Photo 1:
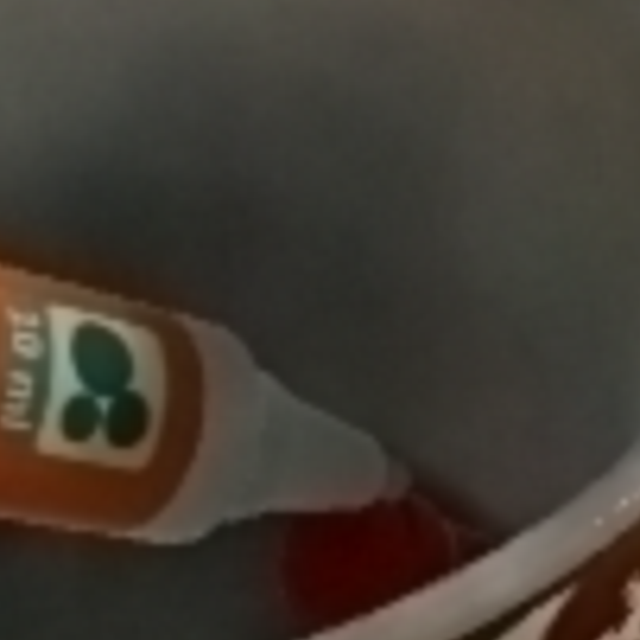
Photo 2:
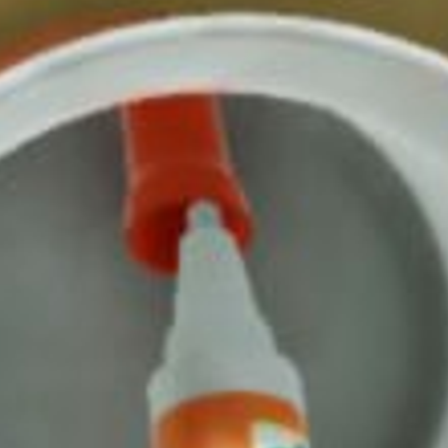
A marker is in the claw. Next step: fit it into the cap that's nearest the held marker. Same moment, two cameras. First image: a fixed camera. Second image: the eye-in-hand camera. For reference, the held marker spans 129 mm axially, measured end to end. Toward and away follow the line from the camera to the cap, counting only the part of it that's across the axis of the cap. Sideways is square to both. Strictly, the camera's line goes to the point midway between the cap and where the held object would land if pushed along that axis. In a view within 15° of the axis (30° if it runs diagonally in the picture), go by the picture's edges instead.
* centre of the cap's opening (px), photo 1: [348, 555]
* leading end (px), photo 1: [398, 481]
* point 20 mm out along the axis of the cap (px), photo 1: [200, 508]
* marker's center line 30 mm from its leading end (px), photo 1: [131, 420]
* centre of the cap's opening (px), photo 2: [189, 236]
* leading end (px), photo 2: [203, 206]
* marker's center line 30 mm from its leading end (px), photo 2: [228, 425]
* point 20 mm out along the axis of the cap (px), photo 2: [208, 363]
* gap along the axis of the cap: 0.32 cm
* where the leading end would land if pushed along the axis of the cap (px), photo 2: [199, 187]
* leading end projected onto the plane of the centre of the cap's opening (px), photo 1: [419, 490]
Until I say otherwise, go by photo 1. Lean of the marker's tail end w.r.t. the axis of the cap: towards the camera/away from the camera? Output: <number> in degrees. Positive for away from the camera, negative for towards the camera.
+3.6
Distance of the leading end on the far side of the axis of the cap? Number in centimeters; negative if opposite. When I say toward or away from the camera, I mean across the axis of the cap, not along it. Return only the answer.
-0.49
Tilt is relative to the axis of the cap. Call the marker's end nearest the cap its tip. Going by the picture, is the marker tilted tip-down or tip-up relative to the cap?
tip-up
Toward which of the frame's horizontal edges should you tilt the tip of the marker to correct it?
Toward the bottom edge
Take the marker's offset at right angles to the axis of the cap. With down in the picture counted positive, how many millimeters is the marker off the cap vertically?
-7.5 mm
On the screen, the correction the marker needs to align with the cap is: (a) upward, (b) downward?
(b) downward
